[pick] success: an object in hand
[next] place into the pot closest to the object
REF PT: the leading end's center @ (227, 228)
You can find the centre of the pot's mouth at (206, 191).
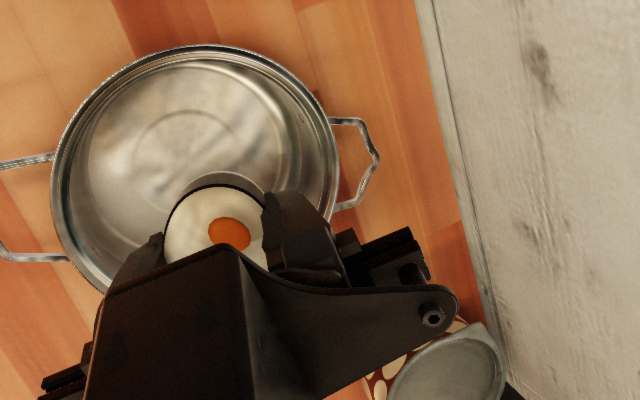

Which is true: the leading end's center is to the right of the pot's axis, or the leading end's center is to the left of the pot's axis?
right
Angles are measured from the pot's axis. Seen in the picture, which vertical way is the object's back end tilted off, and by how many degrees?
Up, 9°
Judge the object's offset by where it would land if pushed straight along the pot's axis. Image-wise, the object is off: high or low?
Low
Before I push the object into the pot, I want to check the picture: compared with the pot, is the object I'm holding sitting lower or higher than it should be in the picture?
lower
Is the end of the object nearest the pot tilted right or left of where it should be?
right
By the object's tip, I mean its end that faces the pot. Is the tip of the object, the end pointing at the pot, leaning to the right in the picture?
Yes
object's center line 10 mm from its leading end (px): (226, 237)
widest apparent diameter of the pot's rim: 288 px
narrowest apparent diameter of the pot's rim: 262 px
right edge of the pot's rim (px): (336, 173)
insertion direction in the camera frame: [-0.37, -0.35, 0.86]
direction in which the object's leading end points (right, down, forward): [-0.10, -0.23, 0.97]
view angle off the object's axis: 16°
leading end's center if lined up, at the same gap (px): (220, 213)
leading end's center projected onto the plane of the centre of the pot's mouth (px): (212, 205)
